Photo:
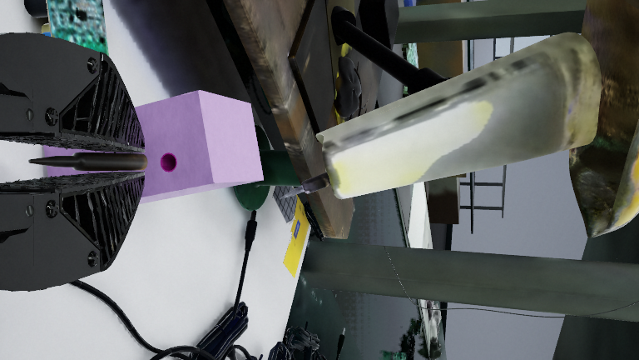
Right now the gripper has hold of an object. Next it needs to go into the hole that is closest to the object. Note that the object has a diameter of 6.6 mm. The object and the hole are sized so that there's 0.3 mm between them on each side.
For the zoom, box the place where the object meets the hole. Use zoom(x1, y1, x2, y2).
zoom(40, 100, 190, 250)
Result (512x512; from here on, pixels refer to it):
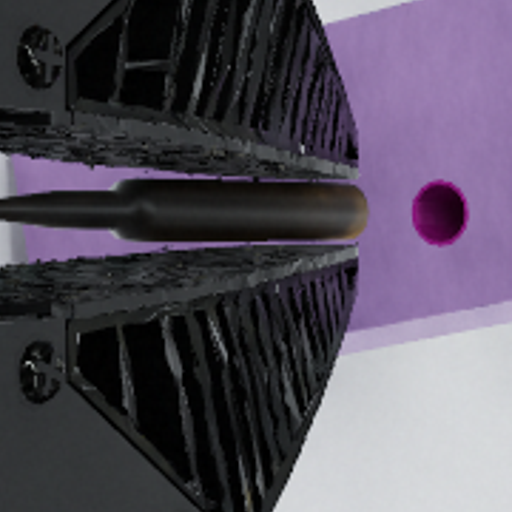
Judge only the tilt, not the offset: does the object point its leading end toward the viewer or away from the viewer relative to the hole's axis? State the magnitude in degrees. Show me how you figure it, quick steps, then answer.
Leading end at (350, 211)
30 mm back along its center line: (109, 210)
If it were straight, that would be at (159, 209)
The difference has a component of 55.8 px away from the viewer
At about 8.0 px/mm, that's 55.8 / 8.0 = 7.0 mm
Its back end leans asin(7.0 / 30) = 13° that way, so its leading end points toward the viewer
=> 13 degrees toward
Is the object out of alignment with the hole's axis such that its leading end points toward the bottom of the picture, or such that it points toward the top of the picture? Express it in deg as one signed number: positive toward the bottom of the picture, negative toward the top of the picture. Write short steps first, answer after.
Leading end at (350, 211)
30 mm back along its center line: (109, 210)
If it were straight, that would be at (159, 209)
The difference has a component of 1.5 px toward the bottom of the picture
At about 9.93 px/mm, that's 1.5 / 9.93 = 0.2 mm
Its back end leans asin(0.2 / 30) = 0° that way
=> 0
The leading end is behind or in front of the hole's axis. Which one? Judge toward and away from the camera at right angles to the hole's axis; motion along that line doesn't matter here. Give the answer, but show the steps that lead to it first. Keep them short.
Leading end at (350, 211), hole at (440, 213)
Gap along the axis ≈ 20.6 mm
Pushed straight in, it lands at (453, 212)
Its miss has a component of 13.3 px toward the viewer
Scale that way ≈ 6.76 px/mm
Offset = 13.3 / 6.76 = 2.0 mm
=> in front
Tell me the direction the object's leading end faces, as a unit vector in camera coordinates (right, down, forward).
[0.52, -0.02, 0.85]
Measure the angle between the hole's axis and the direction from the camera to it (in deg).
34
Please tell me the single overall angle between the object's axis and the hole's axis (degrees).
13
